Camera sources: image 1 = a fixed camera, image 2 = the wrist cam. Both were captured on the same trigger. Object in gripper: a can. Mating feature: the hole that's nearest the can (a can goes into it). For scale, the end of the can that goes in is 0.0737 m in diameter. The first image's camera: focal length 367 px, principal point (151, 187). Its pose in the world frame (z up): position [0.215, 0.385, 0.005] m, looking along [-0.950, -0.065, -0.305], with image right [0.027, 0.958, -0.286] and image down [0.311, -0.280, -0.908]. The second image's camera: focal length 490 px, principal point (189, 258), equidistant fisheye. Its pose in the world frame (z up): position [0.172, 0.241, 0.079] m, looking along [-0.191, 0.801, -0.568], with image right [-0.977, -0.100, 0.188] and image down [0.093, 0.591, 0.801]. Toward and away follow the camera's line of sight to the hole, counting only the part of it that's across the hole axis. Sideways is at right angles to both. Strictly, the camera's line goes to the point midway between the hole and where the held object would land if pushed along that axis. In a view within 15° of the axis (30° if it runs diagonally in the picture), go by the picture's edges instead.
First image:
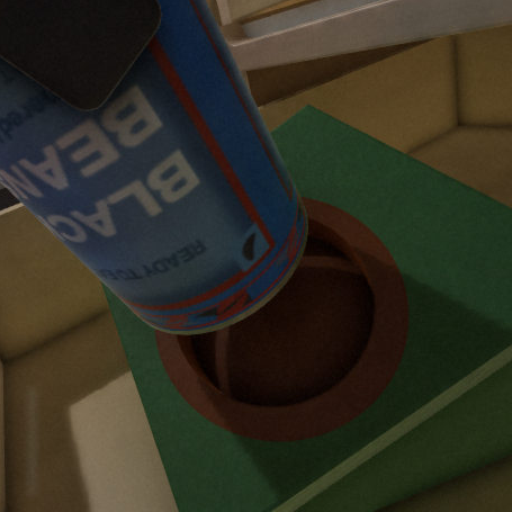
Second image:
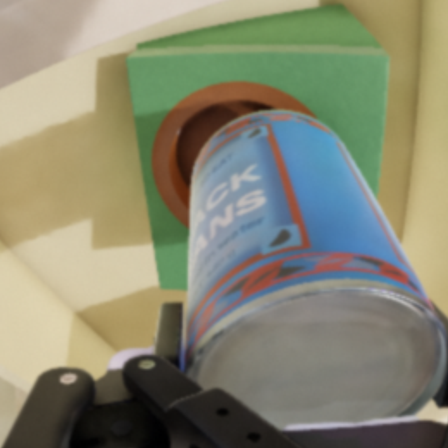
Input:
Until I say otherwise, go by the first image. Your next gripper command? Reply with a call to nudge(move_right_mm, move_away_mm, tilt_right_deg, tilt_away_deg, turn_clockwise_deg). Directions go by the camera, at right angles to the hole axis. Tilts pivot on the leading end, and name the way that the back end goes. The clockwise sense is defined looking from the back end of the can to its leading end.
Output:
nudge(3.9, -16.7, -2, -10, 0)
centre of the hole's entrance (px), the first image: (260, 294)
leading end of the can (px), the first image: (207, 243)
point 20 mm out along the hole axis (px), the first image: (242, 270)
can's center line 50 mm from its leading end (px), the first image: (135, 142)
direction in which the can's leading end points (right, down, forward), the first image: [0.53, 0.70, 0.48]
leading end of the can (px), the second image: (273, 186)
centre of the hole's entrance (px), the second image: (242, 171)
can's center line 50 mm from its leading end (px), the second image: (289, 252)
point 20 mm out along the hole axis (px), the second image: (237, 190)
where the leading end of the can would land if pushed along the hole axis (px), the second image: (275, 165)
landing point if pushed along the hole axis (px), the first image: (229, 270)

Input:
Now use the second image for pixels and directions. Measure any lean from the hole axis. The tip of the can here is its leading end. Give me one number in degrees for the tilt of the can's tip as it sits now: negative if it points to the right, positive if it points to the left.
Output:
+10.5°

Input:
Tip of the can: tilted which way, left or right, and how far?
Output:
10.5° to the left
